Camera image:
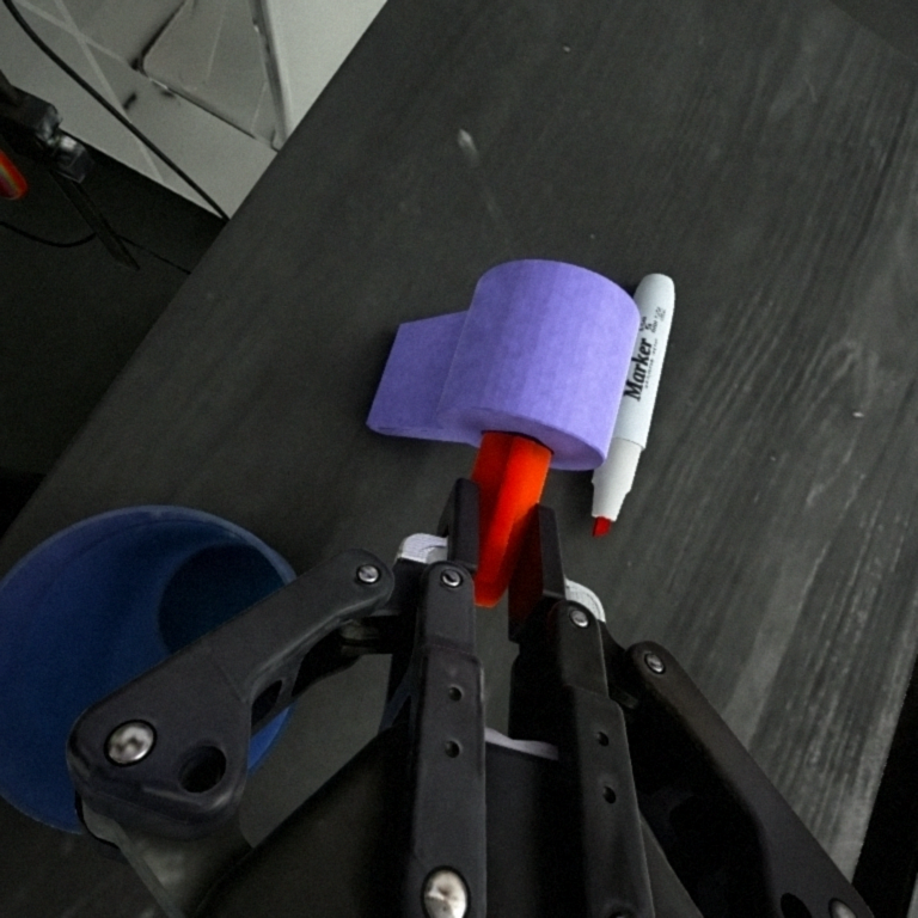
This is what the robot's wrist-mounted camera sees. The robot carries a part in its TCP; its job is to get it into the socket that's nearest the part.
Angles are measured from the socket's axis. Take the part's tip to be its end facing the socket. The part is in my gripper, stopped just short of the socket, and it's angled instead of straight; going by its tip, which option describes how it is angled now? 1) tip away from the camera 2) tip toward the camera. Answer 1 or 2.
1
